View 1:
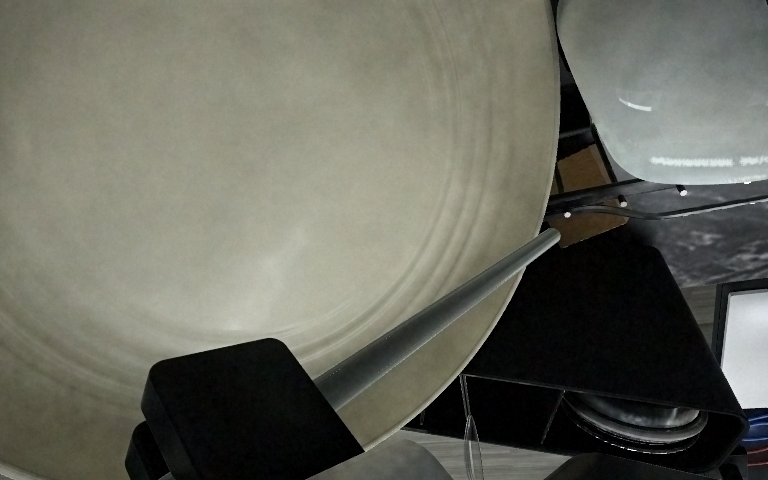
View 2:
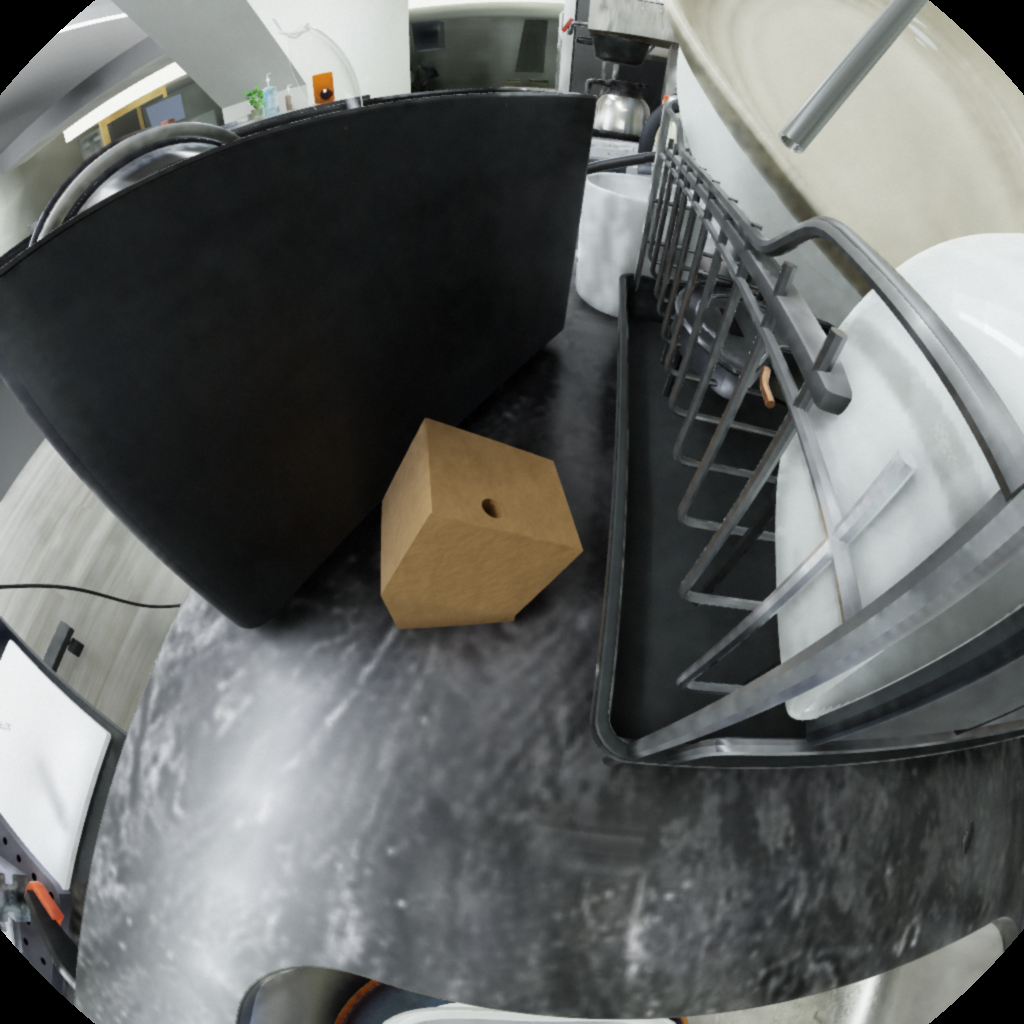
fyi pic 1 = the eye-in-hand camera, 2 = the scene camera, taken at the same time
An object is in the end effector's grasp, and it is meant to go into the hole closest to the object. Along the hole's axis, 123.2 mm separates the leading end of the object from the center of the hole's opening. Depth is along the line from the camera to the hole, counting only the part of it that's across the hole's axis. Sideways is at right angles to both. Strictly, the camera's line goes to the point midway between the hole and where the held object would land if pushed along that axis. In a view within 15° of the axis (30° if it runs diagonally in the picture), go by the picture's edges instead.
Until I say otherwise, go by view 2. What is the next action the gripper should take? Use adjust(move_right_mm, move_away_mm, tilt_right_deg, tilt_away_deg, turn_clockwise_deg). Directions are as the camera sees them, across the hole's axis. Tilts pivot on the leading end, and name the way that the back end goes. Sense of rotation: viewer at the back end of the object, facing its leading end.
adjust(-2.0, -1.8, -1, -2, 0)
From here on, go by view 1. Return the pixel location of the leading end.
(552, 235)
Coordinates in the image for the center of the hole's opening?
(599, 198)
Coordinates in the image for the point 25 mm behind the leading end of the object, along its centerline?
(534, 248)
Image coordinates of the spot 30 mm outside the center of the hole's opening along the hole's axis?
(591, 206)
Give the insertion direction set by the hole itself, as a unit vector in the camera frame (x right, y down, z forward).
[0.50, -0.21, 0.84]
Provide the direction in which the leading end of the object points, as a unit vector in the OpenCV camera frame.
[0.53, -0.19, 0.83]
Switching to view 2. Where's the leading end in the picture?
(790, 143)
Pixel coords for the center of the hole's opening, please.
(493, 508)
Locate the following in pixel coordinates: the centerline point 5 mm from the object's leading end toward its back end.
(801, 129)
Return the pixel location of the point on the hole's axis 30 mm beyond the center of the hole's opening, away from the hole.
(549, 434)
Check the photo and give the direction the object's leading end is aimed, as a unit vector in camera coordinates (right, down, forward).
[-0.53, 0.64, 0.56]
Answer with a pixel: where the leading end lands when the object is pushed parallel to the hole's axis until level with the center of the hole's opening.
(500, 509)
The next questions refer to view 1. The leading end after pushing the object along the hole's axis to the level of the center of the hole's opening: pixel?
(596, 195)
